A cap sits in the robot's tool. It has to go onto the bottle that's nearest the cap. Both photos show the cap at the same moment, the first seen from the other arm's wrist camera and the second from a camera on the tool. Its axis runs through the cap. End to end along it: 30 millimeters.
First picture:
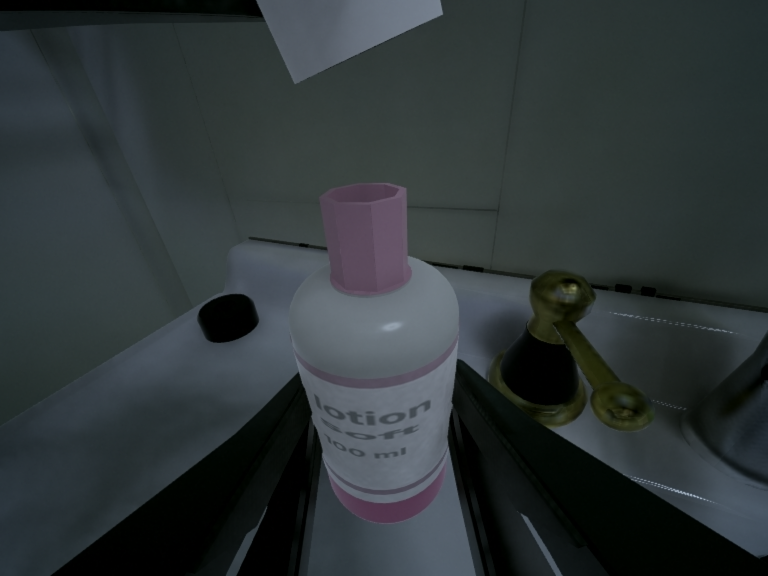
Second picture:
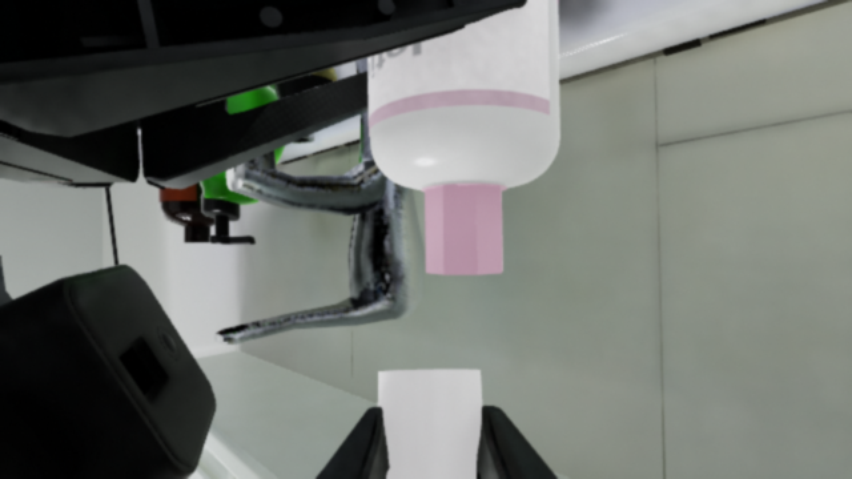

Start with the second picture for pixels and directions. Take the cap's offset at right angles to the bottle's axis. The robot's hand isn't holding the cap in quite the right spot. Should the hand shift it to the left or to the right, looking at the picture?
It should shift it to the right.
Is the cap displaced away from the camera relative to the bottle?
No
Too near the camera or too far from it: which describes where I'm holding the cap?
Too near the camera.
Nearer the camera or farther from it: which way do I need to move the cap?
Farther from it.
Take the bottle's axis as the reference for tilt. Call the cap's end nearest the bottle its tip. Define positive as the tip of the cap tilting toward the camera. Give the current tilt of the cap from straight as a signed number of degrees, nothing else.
-18
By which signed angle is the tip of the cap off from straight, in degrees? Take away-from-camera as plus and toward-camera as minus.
+18°
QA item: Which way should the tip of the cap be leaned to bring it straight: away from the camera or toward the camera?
The tip should be leaned 18° toward the camera.
